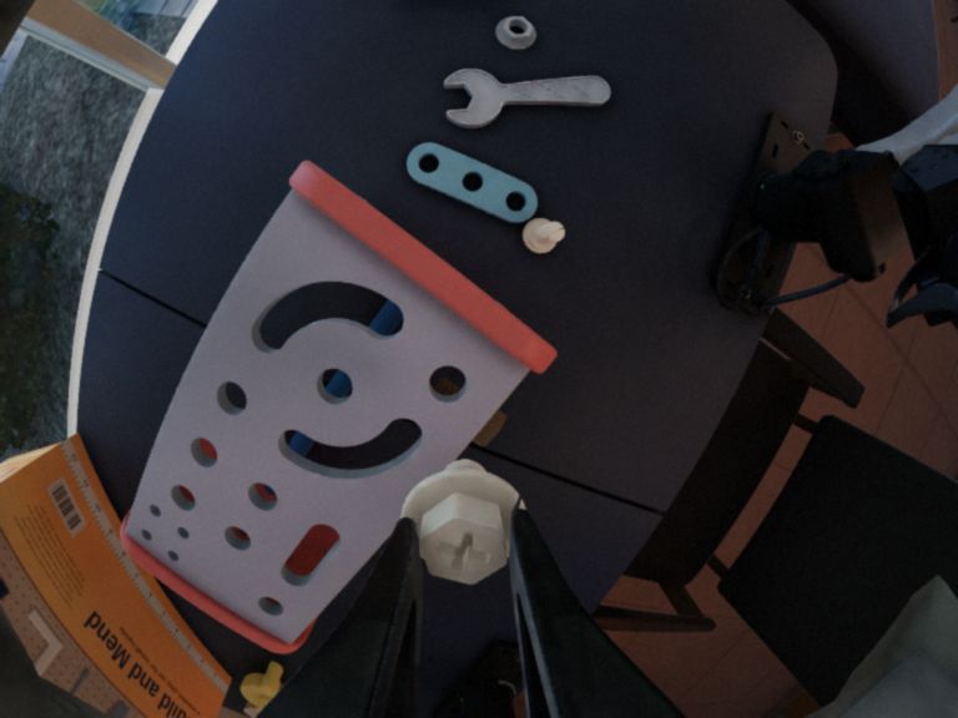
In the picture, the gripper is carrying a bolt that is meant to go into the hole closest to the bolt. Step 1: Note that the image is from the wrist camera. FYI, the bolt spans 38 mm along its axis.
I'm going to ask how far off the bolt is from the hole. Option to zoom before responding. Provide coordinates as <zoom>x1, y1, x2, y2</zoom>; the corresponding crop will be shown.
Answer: <zoom>340, 330, 620, 610</zoom>
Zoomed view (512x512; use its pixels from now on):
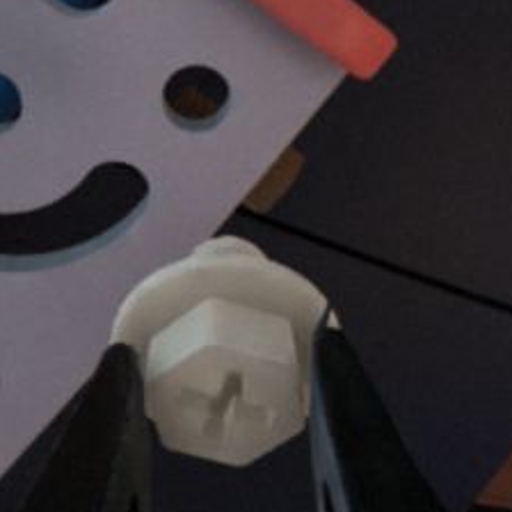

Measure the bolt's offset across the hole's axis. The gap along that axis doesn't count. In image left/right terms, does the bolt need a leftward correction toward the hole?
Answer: Yes

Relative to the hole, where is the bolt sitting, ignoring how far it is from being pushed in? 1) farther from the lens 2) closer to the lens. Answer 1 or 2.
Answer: 1

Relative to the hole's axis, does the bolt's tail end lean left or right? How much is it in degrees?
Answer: 3° left

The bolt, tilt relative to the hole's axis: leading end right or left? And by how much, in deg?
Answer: 3° right

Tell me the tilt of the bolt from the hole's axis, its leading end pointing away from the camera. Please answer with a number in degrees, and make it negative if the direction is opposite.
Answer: -1

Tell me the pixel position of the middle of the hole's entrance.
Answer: (196, 99)

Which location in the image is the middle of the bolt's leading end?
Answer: (225, 266)

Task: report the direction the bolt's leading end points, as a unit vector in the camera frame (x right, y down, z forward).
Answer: [-0.02, -0.25, 0.97]

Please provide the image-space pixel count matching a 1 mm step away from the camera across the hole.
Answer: 4.3

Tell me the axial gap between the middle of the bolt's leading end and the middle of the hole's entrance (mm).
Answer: 47

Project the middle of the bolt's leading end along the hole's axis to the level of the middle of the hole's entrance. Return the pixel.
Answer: (215, 168)

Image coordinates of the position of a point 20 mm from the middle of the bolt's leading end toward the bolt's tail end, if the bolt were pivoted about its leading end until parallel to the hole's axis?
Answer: (232, 329)
